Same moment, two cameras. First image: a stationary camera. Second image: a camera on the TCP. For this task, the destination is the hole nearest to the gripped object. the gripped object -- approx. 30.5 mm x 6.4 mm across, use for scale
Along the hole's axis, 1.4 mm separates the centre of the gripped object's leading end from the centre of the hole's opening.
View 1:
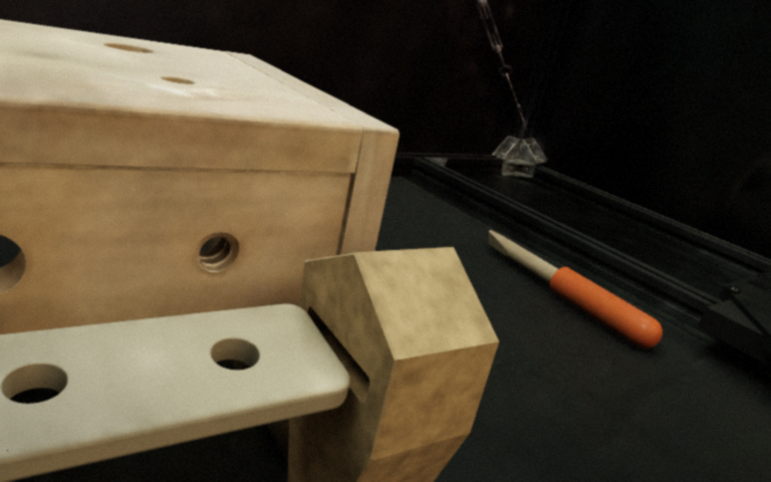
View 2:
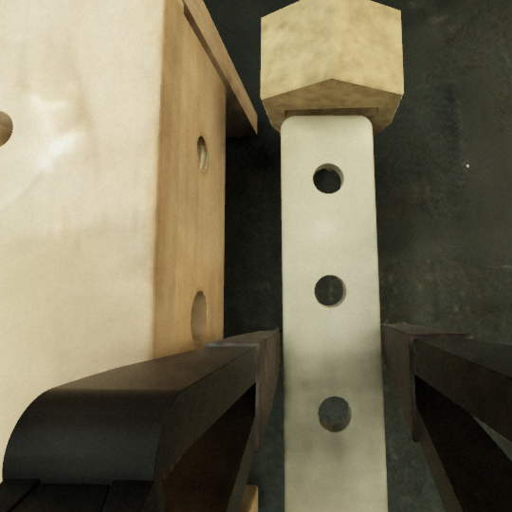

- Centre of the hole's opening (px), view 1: (334, 351)
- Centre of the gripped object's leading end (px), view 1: (325, 350)
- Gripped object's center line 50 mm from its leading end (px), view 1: (82, 389)
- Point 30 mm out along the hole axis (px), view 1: (202, 372)
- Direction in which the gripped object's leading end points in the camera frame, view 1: [0.83, -0.04, 0.56]
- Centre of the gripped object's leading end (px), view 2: (326, 117)
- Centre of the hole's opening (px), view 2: (330, 112)
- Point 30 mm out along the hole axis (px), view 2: (332, 200)
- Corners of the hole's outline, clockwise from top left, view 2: (283, 110), (379, 106), (376, 115), (285, 117)
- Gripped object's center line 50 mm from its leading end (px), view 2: (330, 267)
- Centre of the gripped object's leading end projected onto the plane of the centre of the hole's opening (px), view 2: (326, 113)
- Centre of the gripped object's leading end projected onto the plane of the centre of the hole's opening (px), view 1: (331, 349)

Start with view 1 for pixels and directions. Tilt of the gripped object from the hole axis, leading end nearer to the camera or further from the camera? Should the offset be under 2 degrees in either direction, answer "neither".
neither

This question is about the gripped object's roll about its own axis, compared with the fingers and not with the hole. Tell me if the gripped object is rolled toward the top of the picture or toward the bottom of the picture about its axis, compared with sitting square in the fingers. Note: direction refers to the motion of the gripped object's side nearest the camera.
Down

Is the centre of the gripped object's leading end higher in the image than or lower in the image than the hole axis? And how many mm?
Higher, 0.6 mm

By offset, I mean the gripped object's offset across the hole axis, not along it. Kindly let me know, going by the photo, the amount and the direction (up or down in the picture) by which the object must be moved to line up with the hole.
Down, 0.6 mm

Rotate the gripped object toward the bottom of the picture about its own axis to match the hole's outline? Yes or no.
No

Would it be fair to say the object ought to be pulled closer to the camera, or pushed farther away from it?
pulled

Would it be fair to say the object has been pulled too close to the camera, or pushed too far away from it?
pushed

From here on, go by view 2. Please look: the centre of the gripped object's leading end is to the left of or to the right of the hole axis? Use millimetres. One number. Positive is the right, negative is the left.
-1.6
